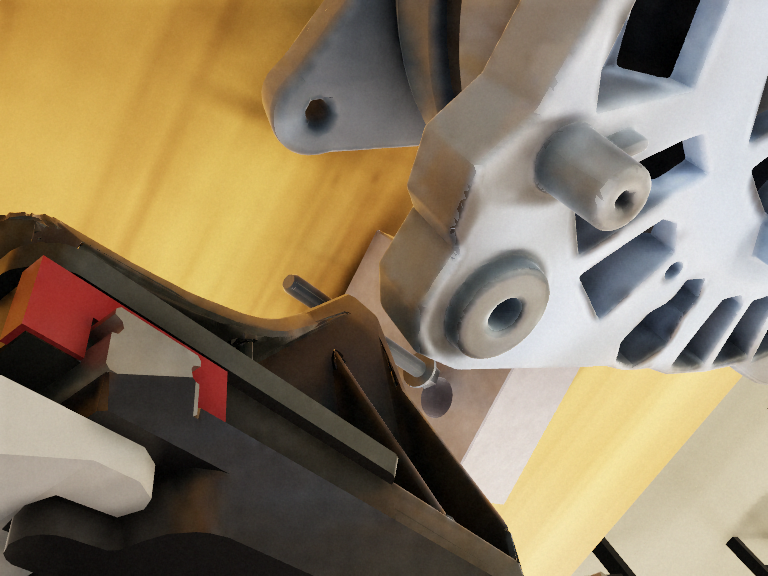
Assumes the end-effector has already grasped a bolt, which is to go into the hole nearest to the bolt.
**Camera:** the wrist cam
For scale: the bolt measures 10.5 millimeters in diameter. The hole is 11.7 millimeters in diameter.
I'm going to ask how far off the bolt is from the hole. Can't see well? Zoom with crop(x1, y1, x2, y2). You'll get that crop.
crop(360, 330, 510, 480)
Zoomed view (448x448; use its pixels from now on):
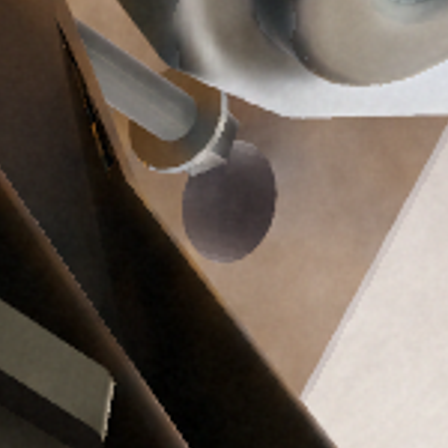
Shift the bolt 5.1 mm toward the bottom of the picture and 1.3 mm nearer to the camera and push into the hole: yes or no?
No. Swing the bolt's rear end 12° toward the bottom of the picture and 4° further from the camera, pivoting on its leading end. Then make that move, and push it straight in.
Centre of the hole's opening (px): [228, 201]
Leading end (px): [209, 140]
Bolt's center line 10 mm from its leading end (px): [150, 100]
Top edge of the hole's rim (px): [243, 140]
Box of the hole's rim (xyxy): [181, 139, 276, 263]
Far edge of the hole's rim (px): [184, 189]
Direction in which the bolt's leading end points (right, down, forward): [0.58, 0.44, 0.68]
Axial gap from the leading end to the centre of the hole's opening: 3.2 mm
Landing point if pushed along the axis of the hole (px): [231, 146]
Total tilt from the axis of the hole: 12°
